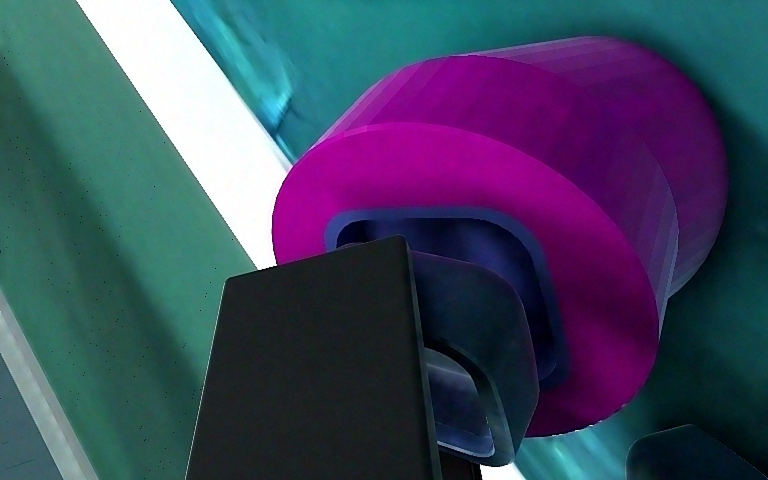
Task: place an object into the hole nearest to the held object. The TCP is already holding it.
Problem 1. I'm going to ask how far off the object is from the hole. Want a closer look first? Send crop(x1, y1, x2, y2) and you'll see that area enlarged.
crop(240, 40, 680, 480)
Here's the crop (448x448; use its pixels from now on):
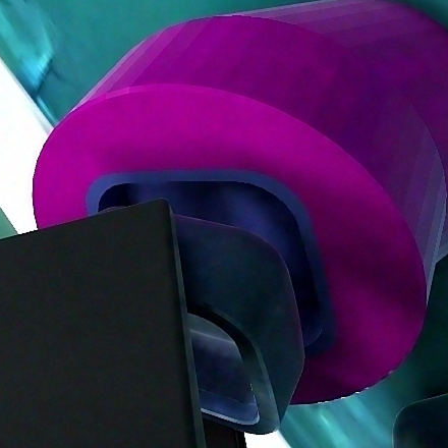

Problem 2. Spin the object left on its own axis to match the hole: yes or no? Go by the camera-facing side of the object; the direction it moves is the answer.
yes

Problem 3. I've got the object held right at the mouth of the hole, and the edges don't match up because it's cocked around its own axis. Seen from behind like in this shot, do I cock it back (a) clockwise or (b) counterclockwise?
b

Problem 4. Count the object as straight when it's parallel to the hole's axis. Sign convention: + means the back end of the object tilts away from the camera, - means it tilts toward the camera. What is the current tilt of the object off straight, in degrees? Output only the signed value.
+10

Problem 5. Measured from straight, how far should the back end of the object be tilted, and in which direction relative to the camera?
10°, toward the camera

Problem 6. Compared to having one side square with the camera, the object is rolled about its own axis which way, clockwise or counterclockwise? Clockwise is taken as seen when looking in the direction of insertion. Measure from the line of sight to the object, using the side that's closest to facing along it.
counterclockwise

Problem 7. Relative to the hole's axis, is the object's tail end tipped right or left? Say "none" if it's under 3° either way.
none

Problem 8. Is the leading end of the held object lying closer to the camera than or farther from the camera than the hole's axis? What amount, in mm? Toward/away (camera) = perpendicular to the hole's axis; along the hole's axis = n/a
closer, 5 mm

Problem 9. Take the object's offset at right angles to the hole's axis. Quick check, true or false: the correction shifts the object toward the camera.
False

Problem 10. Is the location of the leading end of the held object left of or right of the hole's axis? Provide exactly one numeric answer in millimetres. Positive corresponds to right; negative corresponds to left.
0

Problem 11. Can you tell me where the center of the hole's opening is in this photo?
(207,269)

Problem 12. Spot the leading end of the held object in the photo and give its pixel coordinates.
(208,271)

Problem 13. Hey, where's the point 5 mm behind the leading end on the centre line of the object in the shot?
(194,297)

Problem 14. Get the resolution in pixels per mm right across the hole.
6.4

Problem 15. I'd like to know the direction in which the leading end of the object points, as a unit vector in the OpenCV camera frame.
[0.46, -0.70, 0.55]

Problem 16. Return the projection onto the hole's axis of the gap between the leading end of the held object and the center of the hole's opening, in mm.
5 mm

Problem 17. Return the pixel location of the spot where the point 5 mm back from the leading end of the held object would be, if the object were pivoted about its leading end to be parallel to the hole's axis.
(196,294)

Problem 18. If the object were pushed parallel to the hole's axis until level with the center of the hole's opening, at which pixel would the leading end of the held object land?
(220,250)

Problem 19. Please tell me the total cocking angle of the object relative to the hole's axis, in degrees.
10°
